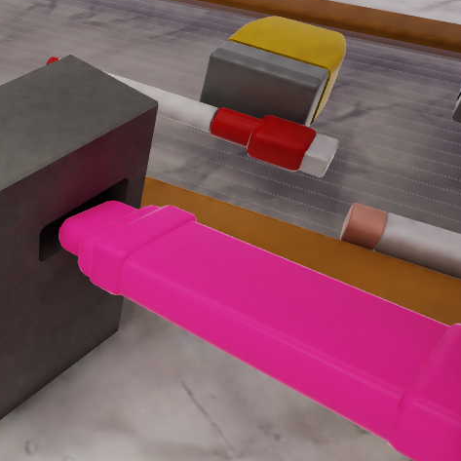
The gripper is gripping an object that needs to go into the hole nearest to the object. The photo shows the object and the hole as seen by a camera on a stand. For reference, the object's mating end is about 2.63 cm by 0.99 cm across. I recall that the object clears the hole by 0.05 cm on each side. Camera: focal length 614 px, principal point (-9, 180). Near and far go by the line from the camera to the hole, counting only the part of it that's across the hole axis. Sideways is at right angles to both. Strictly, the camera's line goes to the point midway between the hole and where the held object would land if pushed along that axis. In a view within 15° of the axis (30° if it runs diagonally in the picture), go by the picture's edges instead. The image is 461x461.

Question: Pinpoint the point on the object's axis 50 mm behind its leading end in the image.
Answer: (316, 330)

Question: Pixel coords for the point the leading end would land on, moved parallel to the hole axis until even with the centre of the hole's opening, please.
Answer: (78, 216)

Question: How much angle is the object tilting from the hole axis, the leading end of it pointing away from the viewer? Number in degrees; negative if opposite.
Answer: 5

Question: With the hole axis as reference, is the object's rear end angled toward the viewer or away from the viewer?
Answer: Toward

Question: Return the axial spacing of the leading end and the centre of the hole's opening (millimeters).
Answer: 1.7 mm

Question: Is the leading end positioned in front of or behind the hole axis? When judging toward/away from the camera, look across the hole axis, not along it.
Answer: In front

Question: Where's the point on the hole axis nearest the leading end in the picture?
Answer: (90, 222)

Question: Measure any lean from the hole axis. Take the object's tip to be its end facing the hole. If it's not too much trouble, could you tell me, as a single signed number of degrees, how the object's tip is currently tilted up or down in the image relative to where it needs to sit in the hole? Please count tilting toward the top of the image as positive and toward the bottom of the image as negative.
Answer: -10°

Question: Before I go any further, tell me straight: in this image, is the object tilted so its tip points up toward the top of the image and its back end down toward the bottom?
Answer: No

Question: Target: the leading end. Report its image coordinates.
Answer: (83, 220)

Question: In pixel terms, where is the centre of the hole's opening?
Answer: (84, 218)

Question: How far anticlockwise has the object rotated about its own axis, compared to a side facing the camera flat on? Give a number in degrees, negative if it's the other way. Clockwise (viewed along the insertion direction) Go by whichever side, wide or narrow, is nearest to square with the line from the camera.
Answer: 33

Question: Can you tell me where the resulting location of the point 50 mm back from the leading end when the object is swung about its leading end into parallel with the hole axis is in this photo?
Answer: (291, 379)

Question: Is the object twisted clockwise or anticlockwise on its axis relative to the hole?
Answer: Clockwise

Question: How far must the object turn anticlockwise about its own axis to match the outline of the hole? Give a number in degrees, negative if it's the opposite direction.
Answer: 13

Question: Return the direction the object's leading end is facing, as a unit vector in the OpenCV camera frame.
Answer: [-0.66, -0.32, 0.68]

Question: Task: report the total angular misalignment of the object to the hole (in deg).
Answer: 11°
